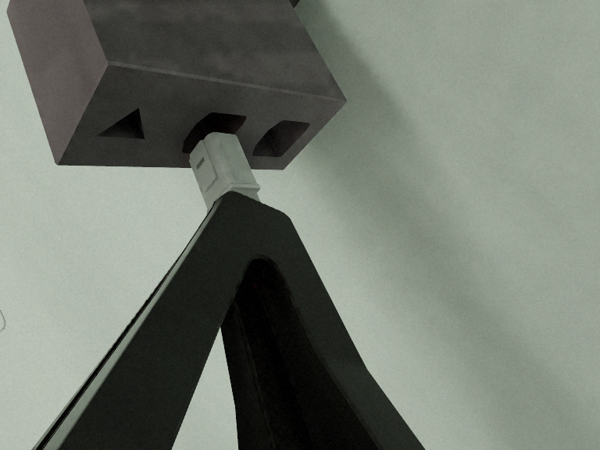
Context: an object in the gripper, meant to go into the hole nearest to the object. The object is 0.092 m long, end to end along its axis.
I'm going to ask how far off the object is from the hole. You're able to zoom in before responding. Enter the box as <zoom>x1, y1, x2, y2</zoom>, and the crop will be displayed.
<zoom>120, 60, 270, 210</zoom>
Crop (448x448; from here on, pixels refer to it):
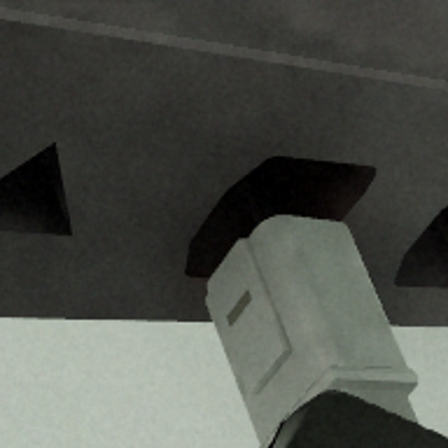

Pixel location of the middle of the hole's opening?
(275, 221)

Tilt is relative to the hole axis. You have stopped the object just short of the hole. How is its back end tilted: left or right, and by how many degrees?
Left, 2°

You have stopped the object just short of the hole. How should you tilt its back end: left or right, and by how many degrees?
Right, 2°

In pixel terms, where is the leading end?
(271, 265)

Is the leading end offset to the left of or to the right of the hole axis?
Left

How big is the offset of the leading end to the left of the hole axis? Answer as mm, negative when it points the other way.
1.5

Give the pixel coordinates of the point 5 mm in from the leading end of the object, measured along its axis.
(293, 319)

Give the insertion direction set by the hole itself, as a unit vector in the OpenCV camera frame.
[-0.41, -0.84, 0.34]

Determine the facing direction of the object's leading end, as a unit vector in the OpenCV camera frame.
[-0.38, -0.84, 0.38]

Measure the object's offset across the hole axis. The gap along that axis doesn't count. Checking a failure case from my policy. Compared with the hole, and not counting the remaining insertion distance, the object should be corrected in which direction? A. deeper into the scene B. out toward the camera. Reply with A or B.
B

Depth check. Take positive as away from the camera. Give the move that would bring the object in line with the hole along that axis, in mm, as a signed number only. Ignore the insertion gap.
-1.6

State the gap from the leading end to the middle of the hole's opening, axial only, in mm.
2.2 mm

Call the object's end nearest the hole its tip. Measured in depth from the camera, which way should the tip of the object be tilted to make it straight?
Toward the camera

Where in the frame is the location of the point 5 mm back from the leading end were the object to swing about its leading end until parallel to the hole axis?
(296, 320)

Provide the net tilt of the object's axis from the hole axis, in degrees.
3°
